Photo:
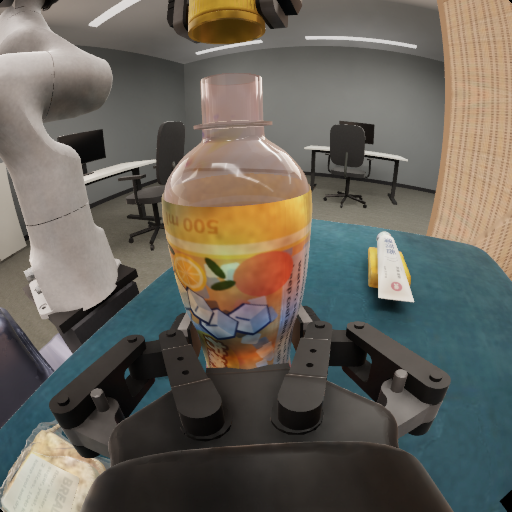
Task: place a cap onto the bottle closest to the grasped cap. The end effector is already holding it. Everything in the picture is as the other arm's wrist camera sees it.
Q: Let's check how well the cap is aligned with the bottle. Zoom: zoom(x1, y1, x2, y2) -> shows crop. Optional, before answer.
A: zoom(140, 0, 280, 140)
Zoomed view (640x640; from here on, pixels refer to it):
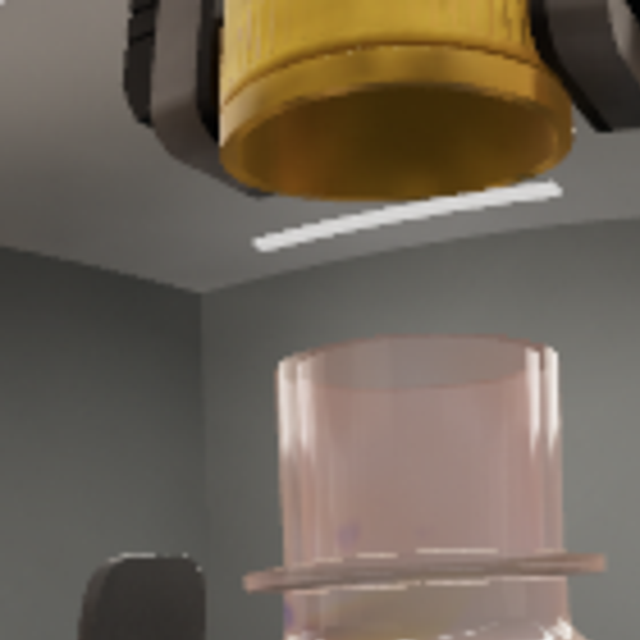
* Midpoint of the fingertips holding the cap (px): [415, 69]
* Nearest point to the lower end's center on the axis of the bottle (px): [413, 163]
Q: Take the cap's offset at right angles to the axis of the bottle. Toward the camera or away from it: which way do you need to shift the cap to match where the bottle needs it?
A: Away
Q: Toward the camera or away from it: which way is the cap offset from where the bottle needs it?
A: Toward
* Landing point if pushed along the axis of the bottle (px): [400, 354]
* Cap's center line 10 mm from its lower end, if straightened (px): [396, 59]
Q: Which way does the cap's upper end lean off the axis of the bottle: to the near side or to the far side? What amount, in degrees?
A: 0 degrees
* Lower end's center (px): [396, 148]
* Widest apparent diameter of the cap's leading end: 352 px
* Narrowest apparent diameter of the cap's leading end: 121 px
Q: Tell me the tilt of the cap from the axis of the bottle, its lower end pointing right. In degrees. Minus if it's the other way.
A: 0
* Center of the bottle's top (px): [416, 363]
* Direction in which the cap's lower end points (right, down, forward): [0.03, 0.87, 0.48]
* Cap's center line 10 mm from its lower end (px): [395, 59]
